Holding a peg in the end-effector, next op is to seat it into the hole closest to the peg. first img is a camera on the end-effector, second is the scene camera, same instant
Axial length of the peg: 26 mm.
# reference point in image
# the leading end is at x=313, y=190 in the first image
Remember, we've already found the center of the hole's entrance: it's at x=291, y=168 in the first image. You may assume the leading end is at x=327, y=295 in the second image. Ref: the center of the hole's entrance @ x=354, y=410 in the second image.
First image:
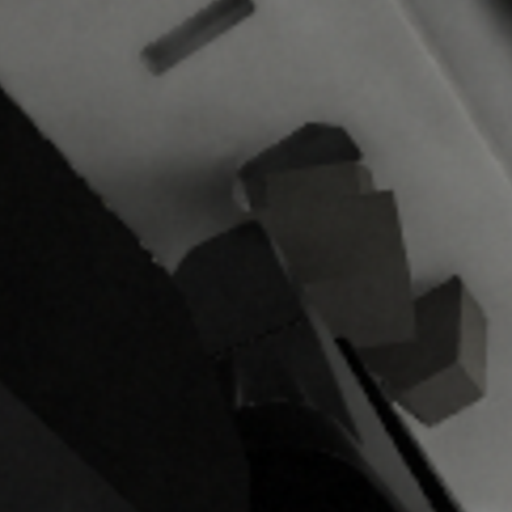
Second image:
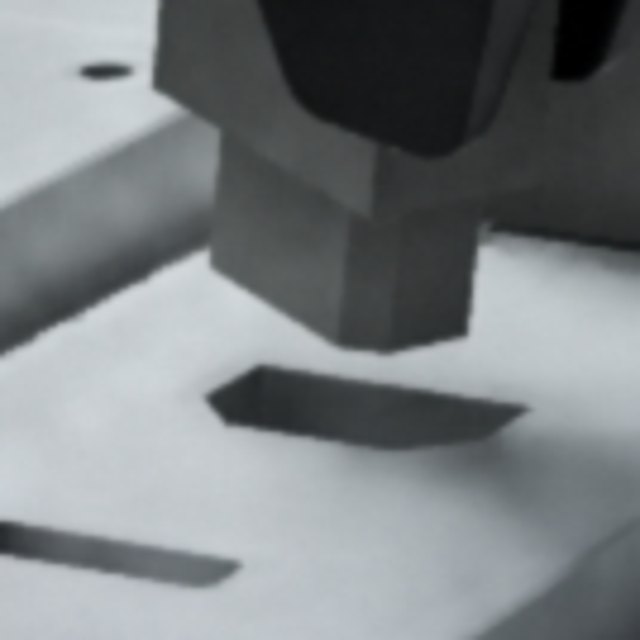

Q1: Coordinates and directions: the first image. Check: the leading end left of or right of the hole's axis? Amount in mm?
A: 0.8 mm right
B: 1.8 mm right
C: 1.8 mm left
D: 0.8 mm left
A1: B

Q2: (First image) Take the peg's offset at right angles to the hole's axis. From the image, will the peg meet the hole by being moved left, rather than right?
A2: Yes

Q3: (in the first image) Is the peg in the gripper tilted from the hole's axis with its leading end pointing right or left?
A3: Right

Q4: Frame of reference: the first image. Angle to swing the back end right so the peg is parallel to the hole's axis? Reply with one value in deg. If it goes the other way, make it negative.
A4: 9.2

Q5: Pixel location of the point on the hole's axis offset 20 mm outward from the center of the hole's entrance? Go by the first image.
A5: x=323, y=249

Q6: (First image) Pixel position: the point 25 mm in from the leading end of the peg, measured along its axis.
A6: x=329, y=312

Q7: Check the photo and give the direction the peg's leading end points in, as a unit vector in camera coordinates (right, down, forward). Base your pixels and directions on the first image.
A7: [-0.04, -0.65, 0.76]

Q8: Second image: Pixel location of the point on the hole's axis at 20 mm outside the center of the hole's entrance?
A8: x=340, y=84

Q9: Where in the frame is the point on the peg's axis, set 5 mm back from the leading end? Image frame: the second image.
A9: x=335, y=217

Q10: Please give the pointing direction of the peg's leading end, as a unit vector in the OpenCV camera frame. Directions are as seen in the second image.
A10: [-0.13, 0.87, 0.47]

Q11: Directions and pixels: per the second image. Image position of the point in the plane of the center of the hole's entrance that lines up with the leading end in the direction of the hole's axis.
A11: x=332, y=403

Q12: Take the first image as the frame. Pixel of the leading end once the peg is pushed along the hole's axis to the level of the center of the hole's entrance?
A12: x=303, y=164

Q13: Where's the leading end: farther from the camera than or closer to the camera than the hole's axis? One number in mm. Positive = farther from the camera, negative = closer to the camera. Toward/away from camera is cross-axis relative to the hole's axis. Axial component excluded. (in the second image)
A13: 1.3
